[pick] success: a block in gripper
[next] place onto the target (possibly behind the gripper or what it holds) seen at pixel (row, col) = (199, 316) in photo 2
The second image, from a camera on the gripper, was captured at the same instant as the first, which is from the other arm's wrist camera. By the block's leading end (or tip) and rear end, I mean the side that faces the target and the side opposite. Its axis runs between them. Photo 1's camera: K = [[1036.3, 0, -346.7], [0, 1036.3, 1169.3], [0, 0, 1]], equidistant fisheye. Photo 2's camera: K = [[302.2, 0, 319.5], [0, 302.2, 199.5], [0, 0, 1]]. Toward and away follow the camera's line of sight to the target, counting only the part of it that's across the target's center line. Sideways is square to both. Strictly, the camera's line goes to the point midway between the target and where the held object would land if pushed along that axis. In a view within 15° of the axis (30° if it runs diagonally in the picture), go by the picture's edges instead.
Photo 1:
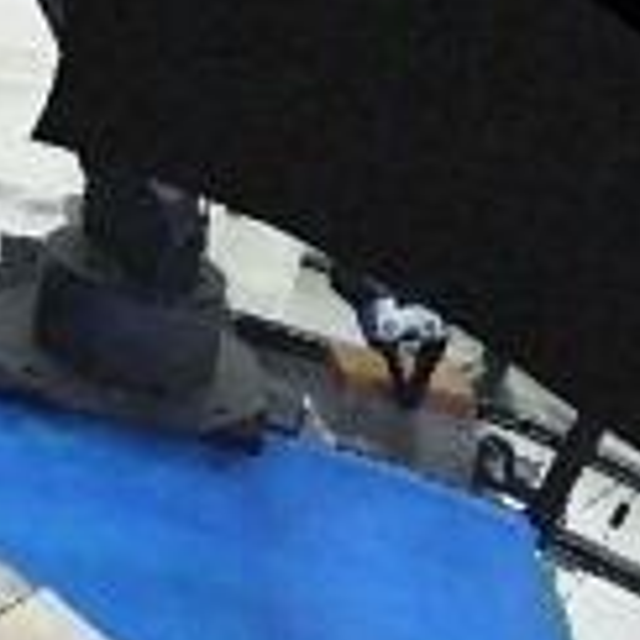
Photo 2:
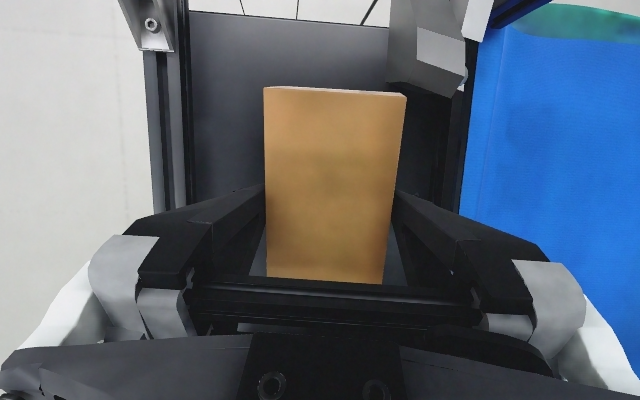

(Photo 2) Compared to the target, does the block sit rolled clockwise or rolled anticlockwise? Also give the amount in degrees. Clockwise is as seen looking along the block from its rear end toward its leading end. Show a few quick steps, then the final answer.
Across its leading end, its midline runs from [279, 182] to [387, 189]
Matched to the target, that would run from [279, 183] to [387, 188]
So it's rolled about 1° clockwise
Answer: clockwise, 1°

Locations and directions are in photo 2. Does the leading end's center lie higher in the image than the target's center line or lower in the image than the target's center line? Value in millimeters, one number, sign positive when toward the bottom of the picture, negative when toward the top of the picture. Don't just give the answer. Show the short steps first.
Leading end at [333, 185], target at [316, 199]
Gap along the axis ≈ 34.0 mm
Pushed straight on, it lands at [327, 178]
Its miss has a component of 20.5 px toward the top of the picture
Scale that way ≈ 1.44 px/mm
Offset = 20.5 / 1.44 = 14.2 mm
Answer: -14.2

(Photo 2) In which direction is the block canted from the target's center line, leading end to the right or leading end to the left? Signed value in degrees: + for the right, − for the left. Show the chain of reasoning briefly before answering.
Leading end at [333, 185]
20 mm back along its center line: [333, 197]
If it were straight, that would be at [338, 191]
The difference has a component of 4.8 px to the left
At about 1.95 px/mm, that's 4.8 / 1.95 = 2.5 mm
Its rear end leans asin(2.5 / 20) = 7° that way, so its leading end points to the right
Answer: 7

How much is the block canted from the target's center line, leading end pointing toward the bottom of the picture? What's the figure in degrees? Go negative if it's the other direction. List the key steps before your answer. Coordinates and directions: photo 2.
Leading end at [333, 185]
20 mm back along its center line: [333, 197]
If it were straight, that would be at [338, 191]
The difference has a component of 6.2 px toward the bottom of the picture
At about 1.93 px/mm, that's 6.2 / 1.93 = 3.2 mm
Its rear end leans asin(3.2 / 20) = 9° that way, so its leading end points toward the top of the picture
Answer: -9
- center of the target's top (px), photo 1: [367, 422]
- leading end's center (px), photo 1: [399, 400]
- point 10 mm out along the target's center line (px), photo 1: [371, 413]
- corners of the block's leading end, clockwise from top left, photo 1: [326, 372], [451, 396], [472, 431], [342, 405]
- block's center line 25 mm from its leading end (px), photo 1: [402, 372]
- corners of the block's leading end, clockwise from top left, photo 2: [280, 85], [400, 92], [376, 267], [279, 260]
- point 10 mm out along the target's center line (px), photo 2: [317, 202]
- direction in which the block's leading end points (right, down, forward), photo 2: [0.05, -0.35, 0.94]
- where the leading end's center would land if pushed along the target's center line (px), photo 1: [385, 432]
